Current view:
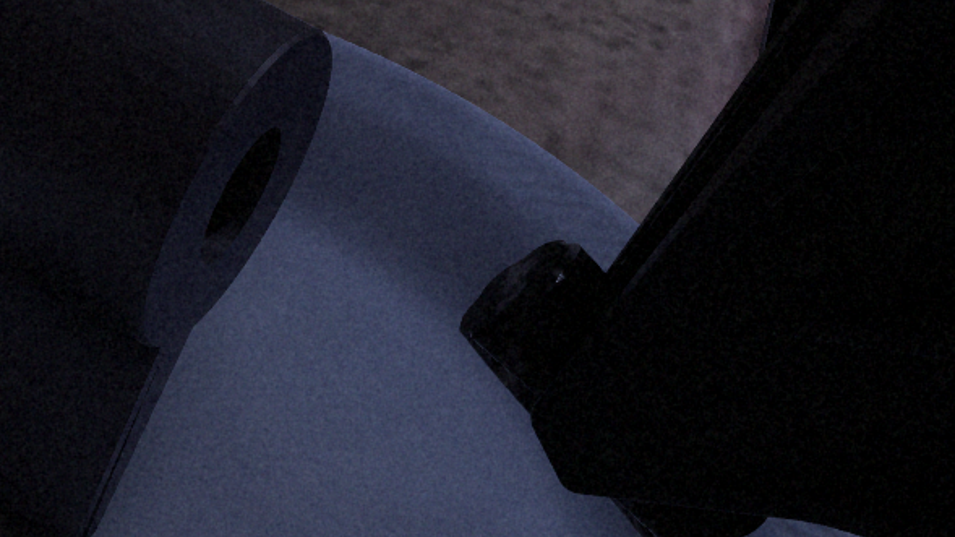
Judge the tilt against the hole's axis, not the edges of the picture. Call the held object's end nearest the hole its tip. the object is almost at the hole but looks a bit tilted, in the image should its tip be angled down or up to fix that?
its tip should be angled down.

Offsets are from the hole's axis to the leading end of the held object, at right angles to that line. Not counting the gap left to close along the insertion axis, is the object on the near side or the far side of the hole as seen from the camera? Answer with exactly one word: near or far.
far

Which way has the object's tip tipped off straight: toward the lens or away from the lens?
Toward the lens, by 22°.

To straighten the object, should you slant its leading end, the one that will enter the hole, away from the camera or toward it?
away

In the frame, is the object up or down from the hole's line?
It's up from the line in the frame.

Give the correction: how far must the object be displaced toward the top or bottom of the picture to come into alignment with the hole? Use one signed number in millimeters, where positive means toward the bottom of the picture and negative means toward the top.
+6.3 mm
